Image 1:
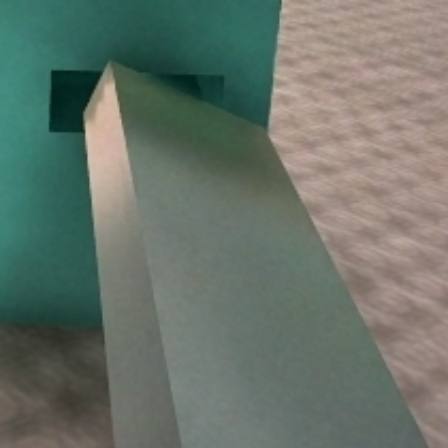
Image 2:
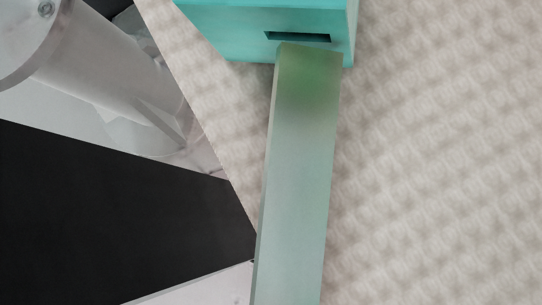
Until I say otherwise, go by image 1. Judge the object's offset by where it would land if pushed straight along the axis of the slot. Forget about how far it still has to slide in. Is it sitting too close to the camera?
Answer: No
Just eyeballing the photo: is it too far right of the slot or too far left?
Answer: It's too far right.
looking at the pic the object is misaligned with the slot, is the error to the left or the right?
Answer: to the right
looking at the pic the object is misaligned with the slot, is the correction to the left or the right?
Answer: to the left
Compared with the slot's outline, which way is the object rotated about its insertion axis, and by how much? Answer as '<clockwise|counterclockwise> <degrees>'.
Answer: clockwise 23
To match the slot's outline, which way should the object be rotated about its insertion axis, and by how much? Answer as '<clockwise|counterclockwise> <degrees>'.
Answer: counterclockwise 23
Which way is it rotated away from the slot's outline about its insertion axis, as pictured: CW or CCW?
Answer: CW
